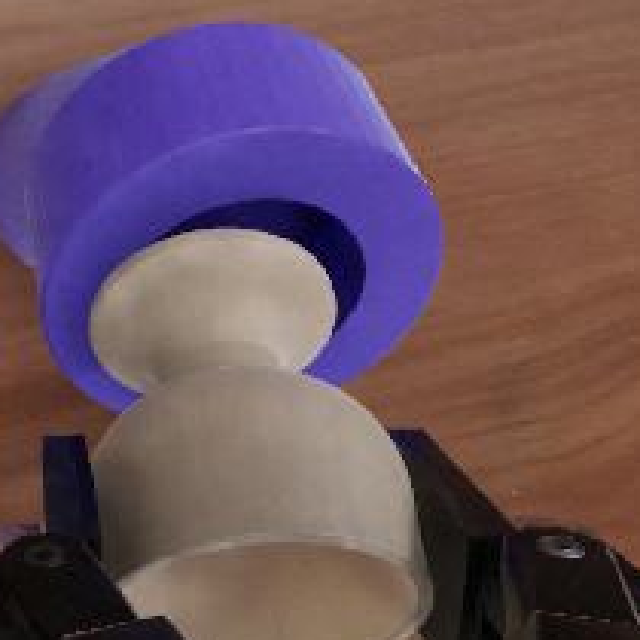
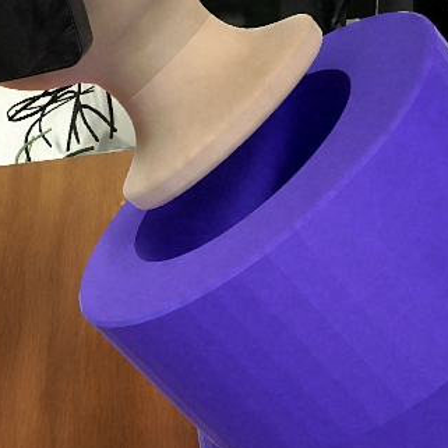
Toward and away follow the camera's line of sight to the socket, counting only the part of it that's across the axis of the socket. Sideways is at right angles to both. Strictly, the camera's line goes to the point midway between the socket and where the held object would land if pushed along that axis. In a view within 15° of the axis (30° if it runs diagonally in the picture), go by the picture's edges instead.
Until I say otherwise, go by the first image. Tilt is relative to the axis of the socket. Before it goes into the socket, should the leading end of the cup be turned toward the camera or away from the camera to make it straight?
away
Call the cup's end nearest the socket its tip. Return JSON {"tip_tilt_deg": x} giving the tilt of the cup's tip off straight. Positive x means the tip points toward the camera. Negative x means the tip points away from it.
{"tip_tilt_deg": 3}
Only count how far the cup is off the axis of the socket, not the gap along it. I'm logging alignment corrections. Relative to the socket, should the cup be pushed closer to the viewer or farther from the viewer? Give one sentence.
It should be pushed farther from the viewer.
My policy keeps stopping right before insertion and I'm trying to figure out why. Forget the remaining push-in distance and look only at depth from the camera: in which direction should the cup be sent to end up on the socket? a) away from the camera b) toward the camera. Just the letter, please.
a
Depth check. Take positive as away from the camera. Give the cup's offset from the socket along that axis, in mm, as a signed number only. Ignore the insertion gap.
-3.7
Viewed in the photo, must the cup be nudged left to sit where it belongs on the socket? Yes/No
No
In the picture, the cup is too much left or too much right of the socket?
Too much left
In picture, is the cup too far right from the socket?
No
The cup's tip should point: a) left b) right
a
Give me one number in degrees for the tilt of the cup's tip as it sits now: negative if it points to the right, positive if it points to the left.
-6°
